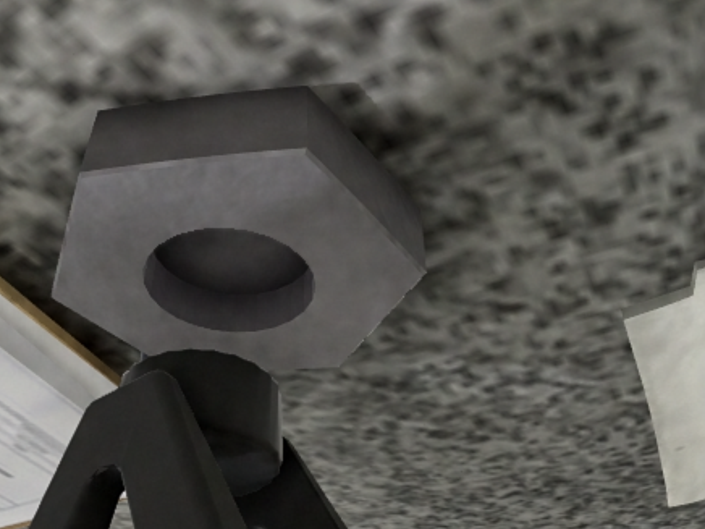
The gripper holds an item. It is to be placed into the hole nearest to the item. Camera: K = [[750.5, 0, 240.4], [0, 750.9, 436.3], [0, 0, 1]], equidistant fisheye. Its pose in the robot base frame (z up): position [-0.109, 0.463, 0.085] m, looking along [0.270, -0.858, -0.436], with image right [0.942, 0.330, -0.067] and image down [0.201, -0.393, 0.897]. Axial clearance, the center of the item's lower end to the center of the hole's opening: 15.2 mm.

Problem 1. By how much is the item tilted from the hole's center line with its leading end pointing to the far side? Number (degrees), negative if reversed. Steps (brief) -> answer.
Leading end at (199, 392)
10 mm back along its center line: (197, 449)
If it were straight, that would be at (193, 451)
The difference has a component of 1.6 px to the near side
At about 2.81 px/mm, that's 1.6 / 2.81 = 0.6 mm
Its tail end leans asin(0.6 / 10) = 3° that way, so its leading end points to the far side
Final answer: 3

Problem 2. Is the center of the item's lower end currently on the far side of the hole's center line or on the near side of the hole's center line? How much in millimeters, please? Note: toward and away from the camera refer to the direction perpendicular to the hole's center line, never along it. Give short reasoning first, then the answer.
Leading end at (199, 392), hole at (228, 284)
Gap along the axis ≈ 15.2 mm
Pushed straight in, it lands at (208, 312)
Its miss has a component of 29.4 px to the far side
Scale that way ≈ 3.67 px/mm
Offset = 29.4 / 3.67 = 8.0 mm
Final answer: far side, 8.0 mm

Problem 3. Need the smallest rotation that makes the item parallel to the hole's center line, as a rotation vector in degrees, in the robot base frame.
[4, -2, 0]

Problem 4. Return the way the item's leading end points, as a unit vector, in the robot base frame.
[-0.03, -0.07, -1.00]

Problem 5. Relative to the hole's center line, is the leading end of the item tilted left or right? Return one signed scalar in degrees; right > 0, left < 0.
-3

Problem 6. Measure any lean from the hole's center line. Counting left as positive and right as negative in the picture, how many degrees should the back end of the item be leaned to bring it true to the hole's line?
3°
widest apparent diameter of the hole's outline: 174 px
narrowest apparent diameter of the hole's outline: 103 px
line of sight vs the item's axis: 58 deg
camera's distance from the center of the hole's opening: 11.8 cm
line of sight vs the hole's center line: 53 deg
